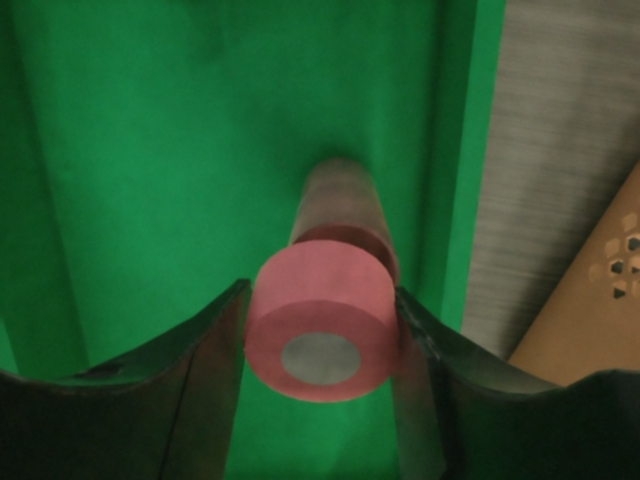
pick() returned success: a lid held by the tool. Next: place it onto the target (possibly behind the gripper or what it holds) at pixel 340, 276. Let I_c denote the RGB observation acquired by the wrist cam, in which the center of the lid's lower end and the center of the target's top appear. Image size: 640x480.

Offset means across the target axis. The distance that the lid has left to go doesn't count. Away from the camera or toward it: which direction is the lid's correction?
Away from the camera.

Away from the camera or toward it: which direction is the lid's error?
Toward the camera.

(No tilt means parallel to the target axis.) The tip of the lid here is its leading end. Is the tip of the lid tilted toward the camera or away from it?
toward

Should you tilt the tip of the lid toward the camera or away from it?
away

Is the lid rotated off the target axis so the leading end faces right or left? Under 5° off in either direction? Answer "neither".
neither
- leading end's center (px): (323, 296)
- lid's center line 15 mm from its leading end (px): (322, 332)
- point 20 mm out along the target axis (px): (341, 305)
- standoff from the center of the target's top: 16.0 mm
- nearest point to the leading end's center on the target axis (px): (341, 299)
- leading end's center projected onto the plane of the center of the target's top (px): (325, 274)
